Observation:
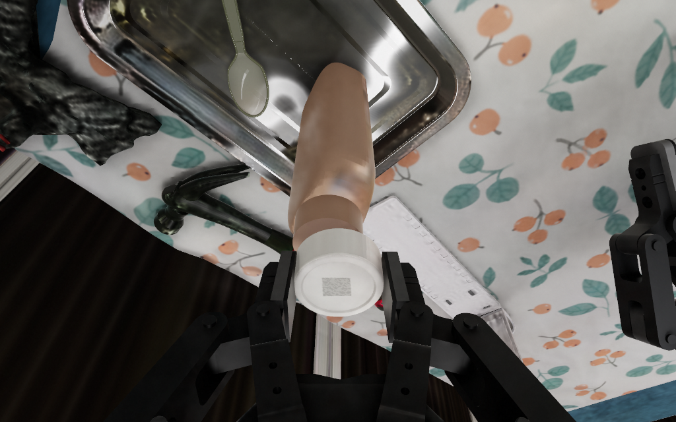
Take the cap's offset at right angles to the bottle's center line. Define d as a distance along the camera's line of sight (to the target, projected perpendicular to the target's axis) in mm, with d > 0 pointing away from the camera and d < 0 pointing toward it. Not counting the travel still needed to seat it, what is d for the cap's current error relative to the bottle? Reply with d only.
-3.8

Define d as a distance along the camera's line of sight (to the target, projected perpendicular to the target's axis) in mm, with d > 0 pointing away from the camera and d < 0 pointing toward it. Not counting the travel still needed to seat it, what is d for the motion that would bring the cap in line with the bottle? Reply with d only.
3.8

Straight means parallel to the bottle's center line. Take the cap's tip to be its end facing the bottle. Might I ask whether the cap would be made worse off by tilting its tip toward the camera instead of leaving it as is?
No

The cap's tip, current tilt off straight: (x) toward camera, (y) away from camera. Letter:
y

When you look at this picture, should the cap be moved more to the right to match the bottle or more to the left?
left

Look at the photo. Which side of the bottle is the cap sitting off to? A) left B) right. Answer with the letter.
B

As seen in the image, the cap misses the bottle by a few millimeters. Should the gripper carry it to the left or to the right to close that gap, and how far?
To the left, 5.1 mm
